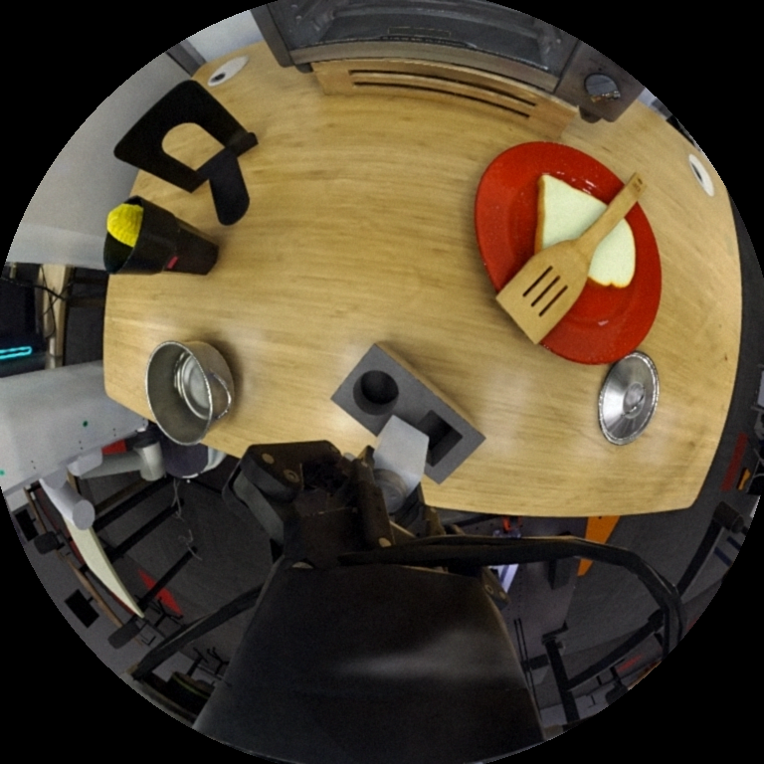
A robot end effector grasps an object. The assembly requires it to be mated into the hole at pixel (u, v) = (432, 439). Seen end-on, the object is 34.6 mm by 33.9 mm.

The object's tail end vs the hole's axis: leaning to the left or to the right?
Left

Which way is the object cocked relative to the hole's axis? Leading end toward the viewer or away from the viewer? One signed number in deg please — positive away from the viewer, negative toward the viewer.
-8.5

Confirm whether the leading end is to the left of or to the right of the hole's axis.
Left

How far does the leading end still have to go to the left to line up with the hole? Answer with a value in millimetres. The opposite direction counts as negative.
-26

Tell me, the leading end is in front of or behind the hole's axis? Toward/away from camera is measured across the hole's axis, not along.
In front

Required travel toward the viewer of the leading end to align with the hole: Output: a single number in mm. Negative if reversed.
-4

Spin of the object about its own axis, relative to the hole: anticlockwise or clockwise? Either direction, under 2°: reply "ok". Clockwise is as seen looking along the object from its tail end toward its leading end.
Anticlockwise

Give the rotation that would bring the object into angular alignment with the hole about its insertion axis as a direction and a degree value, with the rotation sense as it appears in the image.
clockwise 8.0 deg

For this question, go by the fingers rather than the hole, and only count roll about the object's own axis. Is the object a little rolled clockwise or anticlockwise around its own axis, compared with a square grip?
Anticlockwise

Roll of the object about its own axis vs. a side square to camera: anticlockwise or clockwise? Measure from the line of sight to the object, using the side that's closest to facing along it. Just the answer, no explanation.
Clockwise

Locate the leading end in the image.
[400, 440]

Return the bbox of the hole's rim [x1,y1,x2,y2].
[400, 409, 463, 467]

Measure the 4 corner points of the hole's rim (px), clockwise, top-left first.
[431, 409], [463, 436], [433, 467], [400, 442]

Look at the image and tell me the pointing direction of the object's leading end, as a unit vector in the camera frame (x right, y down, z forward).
[0.23, -0.33, 0.92]

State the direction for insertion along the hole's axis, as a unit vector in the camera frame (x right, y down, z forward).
[0.10, -0.18, 0.98]

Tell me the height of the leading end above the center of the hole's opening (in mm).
9 mm

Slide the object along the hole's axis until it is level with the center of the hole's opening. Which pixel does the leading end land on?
[400, 436]

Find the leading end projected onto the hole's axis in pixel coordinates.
[433, 443]

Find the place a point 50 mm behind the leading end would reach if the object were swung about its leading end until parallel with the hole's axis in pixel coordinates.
[396, 470]

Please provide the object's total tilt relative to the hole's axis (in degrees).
11.5°
